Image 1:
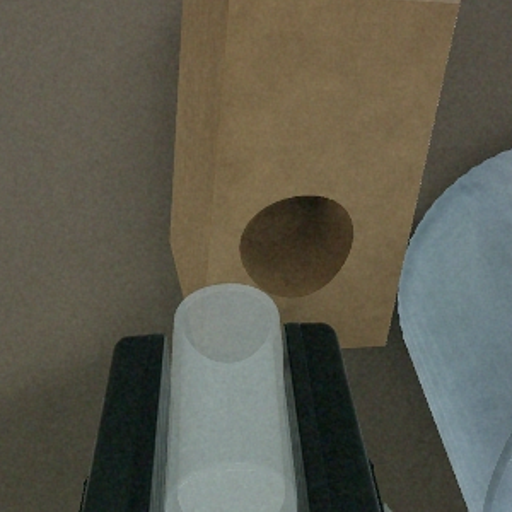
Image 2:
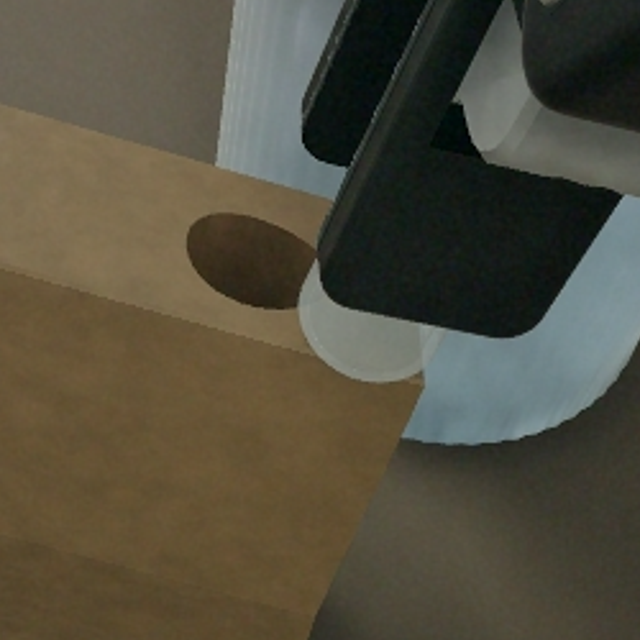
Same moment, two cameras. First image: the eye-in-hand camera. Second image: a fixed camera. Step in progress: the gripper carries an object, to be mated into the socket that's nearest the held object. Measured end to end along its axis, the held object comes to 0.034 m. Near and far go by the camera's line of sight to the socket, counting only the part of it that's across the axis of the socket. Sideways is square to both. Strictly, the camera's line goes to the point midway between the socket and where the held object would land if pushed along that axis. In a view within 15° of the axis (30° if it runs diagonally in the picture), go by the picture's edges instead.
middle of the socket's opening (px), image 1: (297, 247)
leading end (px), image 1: (227, 325)
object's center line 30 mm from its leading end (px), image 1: (231, 484)
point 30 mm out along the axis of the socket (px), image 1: (371, 376)
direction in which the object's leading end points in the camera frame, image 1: [-0.03, -0.44, 0.90]
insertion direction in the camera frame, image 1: [-0.20, -0.43, 0.88]
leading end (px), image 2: (365, 325)
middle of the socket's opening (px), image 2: (257, 260)
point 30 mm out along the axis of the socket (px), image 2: (342, 33)
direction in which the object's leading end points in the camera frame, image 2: [-0.27, 0.72, 0.64]
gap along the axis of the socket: 2.6 mm
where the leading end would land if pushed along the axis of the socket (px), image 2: (357, 343)
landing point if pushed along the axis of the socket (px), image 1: (224, 316)
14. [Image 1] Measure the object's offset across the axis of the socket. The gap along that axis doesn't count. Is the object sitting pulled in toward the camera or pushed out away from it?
Pushed out away from the camera, 6.2 mm.
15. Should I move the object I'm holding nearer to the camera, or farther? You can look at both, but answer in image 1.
I should move it nearer.
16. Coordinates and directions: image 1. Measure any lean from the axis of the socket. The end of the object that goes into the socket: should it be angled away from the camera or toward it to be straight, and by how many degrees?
Toward the camera, 3.7°
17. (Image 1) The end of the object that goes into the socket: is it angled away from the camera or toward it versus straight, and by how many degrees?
Away from the camera, 3.7°
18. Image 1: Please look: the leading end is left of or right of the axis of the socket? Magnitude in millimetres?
left, 14.4 mm
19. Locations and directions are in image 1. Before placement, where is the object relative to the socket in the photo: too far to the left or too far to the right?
It's too far to the left.
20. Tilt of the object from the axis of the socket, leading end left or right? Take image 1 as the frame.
right
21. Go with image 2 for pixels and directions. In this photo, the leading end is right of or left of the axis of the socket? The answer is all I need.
right
